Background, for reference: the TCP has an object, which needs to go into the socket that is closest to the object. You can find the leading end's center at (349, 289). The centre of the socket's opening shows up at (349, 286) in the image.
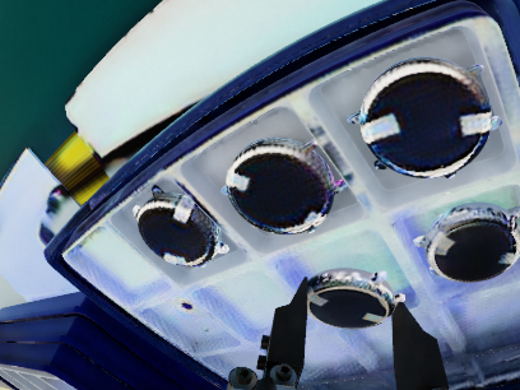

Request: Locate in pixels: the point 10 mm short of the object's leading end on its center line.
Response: (348, 307)
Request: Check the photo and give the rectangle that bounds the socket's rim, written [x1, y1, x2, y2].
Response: [267, 227, 424, 327]
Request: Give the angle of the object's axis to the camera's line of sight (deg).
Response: 57 deg
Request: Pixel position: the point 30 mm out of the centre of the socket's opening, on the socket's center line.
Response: (343, 337)
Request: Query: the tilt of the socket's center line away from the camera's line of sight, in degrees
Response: 52 deg
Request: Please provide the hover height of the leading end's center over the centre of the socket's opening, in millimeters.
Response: 2.2 mm
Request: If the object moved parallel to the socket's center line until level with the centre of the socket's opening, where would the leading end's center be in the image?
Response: (349, 286)
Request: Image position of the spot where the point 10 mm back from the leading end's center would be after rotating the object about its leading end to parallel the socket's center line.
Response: (347, 306)
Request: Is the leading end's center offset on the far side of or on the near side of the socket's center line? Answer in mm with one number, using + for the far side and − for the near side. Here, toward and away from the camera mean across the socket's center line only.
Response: 0.0
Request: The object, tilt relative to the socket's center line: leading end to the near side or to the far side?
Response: Near side
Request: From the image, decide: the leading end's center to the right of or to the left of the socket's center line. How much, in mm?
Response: Right, 0.4 mm
